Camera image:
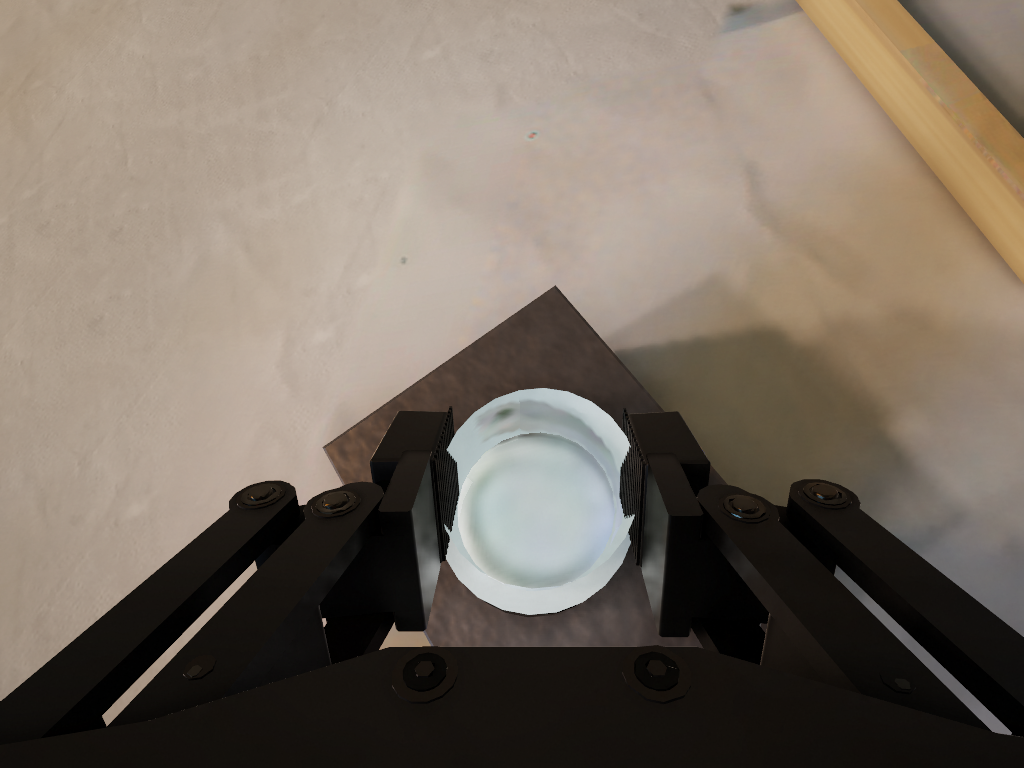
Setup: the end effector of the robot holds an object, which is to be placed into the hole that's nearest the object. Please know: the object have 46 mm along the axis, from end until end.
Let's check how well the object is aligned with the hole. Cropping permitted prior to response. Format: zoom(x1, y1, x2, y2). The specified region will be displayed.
zoom(400, 390, 690, 680)
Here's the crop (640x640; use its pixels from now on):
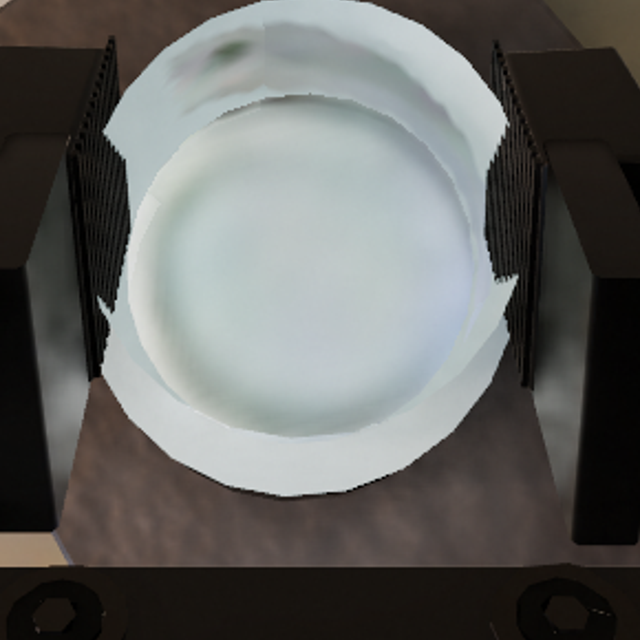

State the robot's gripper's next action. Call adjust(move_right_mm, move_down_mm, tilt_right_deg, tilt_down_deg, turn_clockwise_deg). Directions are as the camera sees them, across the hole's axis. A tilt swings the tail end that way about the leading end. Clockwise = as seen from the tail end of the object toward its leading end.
adjust(-0.3, 0.1, -8, -1, 0)

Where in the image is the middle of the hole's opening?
(296, 294)

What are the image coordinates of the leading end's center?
(296, 290)

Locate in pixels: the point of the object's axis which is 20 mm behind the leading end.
(297, 263)

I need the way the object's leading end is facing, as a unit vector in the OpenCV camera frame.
[0.04, 0.34, 0.94]

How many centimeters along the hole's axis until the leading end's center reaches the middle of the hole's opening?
Hard to tell from nearly end-on: about 0.00 to 0.90 cm. A side view would settle it.

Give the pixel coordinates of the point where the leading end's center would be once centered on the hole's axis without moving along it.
(293, 291)

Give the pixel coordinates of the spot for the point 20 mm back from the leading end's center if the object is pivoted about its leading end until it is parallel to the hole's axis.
(266, 261)

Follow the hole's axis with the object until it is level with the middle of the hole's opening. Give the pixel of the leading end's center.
(299, 293)
